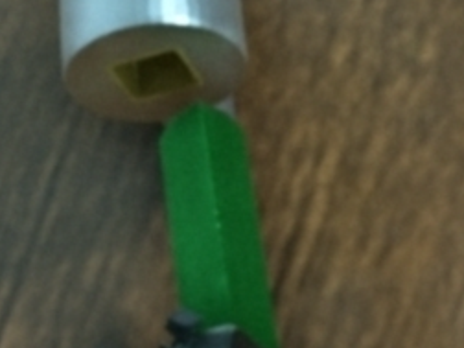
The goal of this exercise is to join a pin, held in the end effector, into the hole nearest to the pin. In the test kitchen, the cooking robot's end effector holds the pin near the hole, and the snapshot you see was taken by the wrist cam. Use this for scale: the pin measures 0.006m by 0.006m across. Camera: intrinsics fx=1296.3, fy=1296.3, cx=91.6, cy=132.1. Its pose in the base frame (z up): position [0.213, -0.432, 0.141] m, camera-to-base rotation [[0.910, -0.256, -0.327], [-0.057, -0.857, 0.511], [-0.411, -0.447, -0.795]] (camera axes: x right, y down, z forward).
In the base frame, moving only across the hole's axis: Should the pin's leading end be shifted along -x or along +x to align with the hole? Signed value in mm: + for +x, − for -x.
-3.7
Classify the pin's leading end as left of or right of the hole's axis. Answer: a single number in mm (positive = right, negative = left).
3.8
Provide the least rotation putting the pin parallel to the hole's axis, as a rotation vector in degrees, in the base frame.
[-1, 0, -2]
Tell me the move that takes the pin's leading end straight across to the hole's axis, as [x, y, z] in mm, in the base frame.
[-3.7, 0.1, 1.0]
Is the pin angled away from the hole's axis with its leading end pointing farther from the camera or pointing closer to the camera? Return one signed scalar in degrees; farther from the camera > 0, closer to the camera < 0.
-0.6
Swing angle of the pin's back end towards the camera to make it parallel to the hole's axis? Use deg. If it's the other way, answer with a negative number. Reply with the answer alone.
0.6
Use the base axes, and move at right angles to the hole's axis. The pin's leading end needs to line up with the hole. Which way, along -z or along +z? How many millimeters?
+z, 1.0 mm
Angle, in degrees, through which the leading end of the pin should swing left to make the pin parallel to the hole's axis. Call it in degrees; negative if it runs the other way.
-2.3
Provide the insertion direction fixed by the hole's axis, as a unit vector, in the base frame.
[0.02, 1.00, 0.00]
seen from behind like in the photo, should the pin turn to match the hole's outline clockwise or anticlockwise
clockwise
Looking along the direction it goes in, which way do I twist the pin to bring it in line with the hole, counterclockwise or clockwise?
Twist it 27.3° clockwise.
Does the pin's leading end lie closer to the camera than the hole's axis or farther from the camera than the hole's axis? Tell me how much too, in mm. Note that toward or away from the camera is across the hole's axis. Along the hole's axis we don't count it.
Closer, 0.3 mm
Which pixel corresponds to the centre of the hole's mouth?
(155, 75)
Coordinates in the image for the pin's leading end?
(198, 114)
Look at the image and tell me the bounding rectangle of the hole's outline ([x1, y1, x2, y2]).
[110, 49, 199, 99]
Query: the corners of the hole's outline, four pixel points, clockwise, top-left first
(110, 67), (175, 49), (199, 83), (136, 99)
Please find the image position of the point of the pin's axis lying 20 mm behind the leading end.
(225, 307)
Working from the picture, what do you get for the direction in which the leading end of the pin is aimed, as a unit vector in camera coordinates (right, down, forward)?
[-0.08, -0.86, 0.50]
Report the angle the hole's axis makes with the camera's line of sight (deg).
57.3°
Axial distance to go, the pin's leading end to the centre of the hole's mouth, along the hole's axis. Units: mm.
5.0 mm
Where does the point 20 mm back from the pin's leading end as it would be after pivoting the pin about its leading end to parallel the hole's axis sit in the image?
(216, 307)
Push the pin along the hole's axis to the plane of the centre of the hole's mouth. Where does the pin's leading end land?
(193, 70)
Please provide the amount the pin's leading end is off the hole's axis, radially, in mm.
3.8 mm
